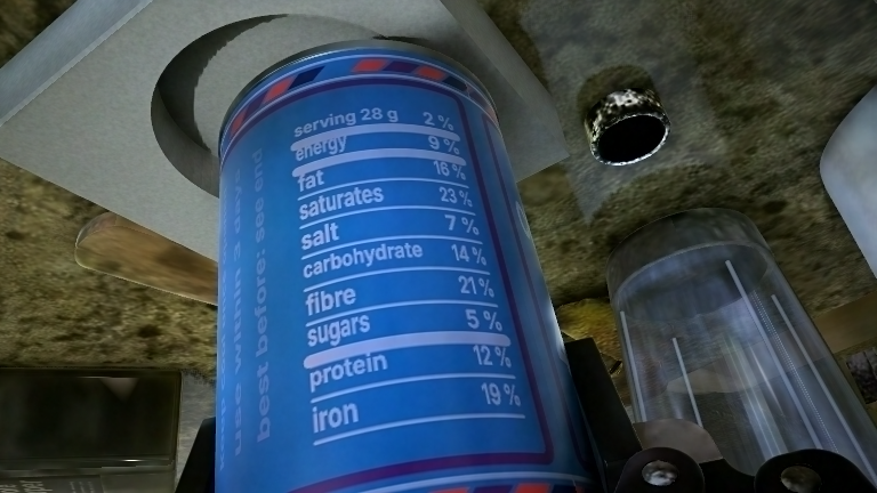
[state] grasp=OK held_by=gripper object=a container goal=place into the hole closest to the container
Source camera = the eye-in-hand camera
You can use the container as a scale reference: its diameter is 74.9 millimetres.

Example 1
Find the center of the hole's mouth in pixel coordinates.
(302, 131)

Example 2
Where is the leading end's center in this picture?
(363, 151)

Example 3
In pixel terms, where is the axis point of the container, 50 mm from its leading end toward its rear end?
(385, 311)

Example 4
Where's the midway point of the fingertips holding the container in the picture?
(405, 388)

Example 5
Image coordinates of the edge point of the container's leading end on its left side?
(220, 160)

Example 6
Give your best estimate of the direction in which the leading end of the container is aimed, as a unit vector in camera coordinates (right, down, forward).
[-0.16, -0.81, 0.56]

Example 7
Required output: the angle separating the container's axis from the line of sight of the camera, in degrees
47 degrees

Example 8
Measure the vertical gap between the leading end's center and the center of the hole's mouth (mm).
12.9 mm

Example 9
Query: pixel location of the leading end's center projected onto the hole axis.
(303, 166)

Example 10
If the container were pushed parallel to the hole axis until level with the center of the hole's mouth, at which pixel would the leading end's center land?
(360, 116)

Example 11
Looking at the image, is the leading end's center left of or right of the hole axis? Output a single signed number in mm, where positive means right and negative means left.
16.3

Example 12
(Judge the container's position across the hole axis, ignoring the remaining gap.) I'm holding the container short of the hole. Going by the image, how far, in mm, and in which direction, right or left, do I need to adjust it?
16.3 mm, left

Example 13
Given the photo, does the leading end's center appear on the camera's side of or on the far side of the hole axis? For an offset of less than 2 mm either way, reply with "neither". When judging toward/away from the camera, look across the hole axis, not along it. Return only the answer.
camera's side

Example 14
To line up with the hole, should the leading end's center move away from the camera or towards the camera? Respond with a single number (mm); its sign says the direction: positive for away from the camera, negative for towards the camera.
4.9

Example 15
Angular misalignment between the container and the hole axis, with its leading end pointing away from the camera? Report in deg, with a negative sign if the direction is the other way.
1

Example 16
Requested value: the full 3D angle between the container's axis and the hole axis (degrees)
2 degrees
